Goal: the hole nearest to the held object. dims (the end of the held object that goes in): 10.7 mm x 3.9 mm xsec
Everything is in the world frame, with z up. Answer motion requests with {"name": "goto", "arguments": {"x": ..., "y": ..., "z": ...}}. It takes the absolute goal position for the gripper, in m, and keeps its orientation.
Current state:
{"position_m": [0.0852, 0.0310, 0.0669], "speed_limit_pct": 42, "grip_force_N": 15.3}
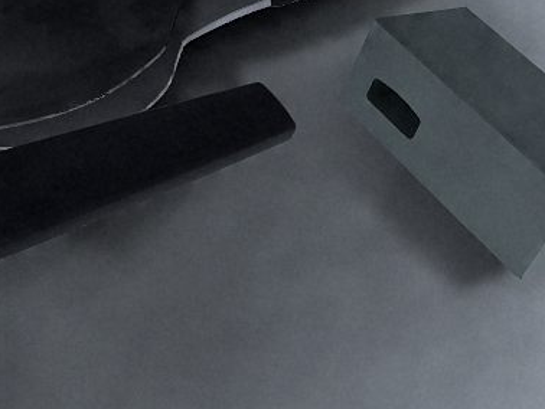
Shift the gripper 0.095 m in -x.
{"name": "goto", "arguments": {"x": -0.0098, "y": 0.0310, "z": 0.0669}}
